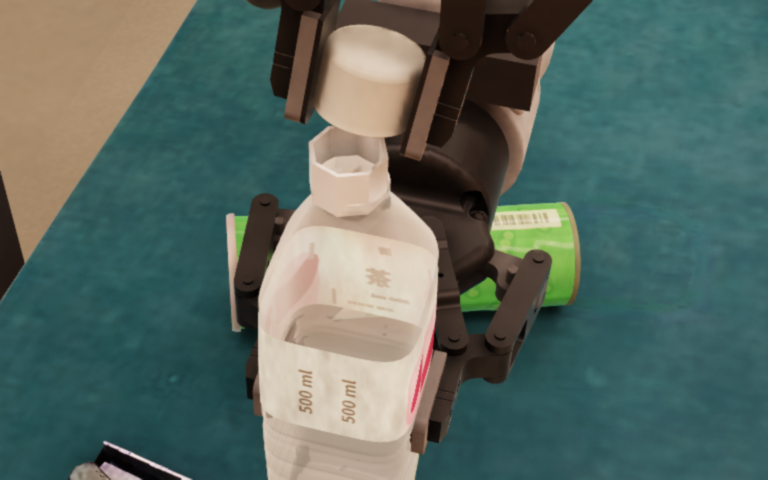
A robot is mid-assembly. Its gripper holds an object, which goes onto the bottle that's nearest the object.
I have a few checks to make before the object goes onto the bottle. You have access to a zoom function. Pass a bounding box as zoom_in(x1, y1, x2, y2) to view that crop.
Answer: zoom_in(310, 30, 520, 240)
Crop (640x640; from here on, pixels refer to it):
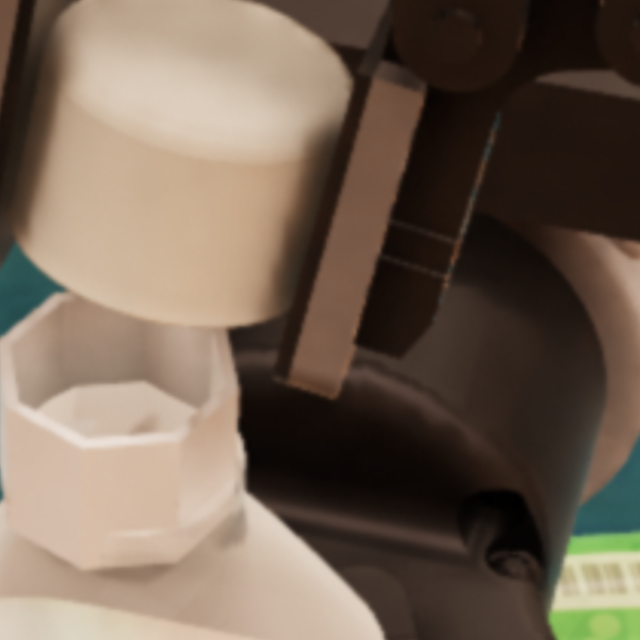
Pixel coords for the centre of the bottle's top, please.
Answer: [117, 364]
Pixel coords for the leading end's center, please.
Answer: [163, 238]
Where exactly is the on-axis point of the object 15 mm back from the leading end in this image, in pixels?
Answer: [193, 111]
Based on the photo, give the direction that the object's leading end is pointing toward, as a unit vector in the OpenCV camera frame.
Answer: [-0.21, 0.77, 0.60]
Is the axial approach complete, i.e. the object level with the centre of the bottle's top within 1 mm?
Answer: No
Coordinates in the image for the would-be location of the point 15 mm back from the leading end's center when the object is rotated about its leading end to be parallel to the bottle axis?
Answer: [166, 121]
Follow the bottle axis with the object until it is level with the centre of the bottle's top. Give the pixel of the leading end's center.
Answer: [159, 374]
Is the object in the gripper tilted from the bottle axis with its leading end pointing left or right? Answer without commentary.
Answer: Left
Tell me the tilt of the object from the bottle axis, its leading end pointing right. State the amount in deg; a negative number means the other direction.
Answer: -10
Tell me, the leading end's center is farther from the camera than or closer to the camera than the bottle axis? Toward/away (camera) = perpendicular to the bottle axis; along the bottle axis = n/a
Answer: Closer
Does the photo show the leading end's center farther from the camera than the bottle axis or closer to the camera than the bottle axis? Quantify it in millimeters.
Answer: 1.4 mm closer
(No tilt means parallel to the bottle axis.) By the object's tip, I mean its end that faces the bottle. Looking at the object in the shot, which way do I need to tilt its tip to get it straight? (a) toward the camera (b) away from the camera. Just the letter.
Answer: b
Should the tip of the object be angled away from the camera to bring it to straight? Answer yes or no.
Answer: yes
